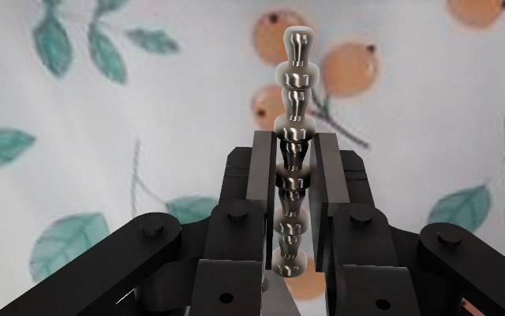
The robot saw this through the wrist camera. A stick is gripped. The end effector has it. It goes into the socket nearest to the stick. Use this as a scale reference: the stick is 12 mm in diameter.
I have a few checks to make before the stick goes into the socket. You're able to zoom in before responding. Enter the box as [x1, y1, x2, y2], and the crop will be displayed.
[190, 86, 420, 316]
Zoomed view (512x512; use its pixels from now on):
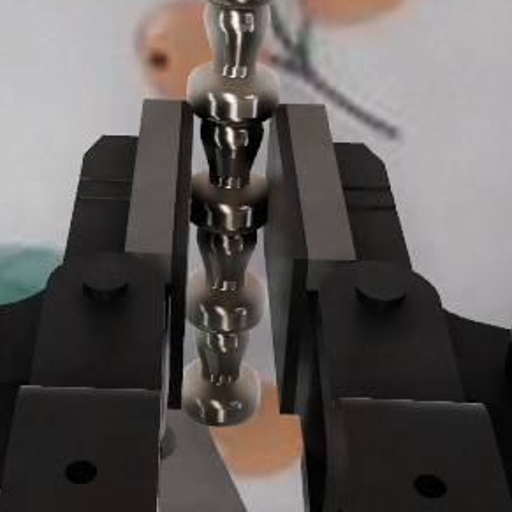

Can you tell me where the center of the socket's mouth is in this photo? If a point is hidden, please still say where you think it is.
(129, 441)

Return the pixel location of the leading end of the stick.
(218, 406)

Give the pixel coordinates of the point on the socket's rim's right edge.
(177, 441)

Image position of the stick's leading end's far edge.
(217, 382)

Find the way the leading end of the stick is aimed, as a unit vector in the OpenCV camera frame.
[-0.01, 0.90, 0.44]

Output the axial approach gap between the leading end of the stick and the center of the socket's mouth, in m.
0.007

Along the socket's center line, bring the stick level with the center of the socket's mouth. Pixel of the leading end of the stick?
(218, 448)

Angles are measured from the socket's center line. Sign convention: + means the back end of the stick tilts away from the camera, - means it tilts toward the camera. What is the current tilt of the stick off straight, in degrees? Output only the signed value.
-7

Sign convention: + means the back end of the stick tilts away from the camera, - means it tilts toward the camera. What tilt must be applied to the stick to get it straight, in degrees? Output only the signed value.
+7

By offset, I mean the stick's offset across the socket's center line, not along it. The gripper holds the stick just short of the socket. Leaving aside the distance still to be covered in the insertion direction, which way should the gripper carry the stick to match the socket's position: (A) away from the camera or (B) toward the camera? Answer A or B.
A

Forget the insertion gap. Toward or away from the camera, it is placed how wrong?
Too much toward the camera

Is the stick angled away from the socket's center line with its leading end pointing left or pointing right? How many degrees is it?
1 deg left
